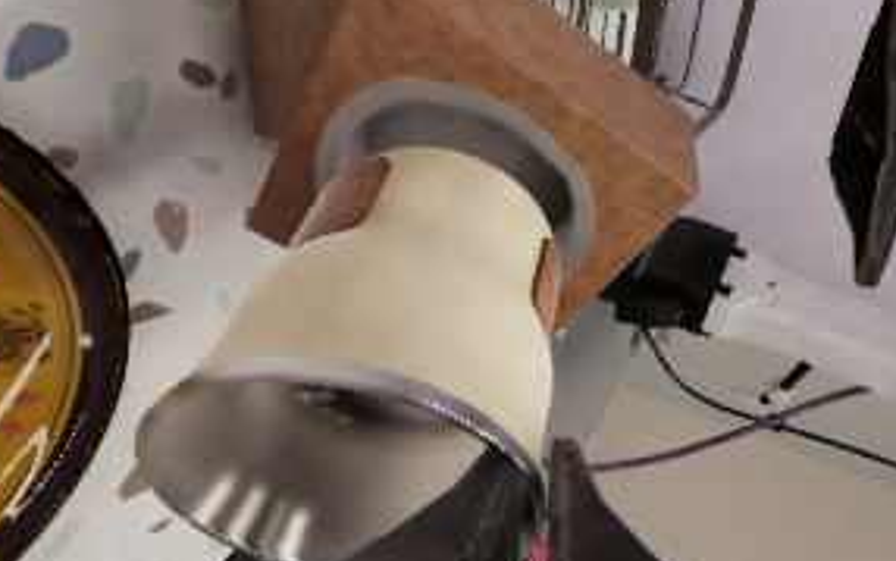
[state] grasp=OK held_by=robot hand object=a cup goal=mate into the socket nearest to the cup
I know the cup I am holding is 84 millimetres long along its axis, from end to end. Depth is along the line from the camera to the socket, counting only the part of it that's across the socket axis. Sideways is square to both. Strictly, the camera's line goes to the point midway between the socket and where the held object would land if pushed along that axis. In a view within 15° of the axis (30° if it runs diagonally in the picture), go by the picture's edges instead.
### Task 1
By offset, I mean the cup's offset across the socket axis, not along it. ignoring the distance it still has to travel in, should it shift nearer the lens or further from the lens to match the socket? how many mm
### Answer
nearer the lens, 4 mm
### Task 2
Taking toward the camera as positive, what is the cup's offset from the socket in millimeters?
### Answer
-4 mm
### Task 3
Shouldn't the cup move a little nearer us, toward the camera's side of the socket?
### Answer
Yes
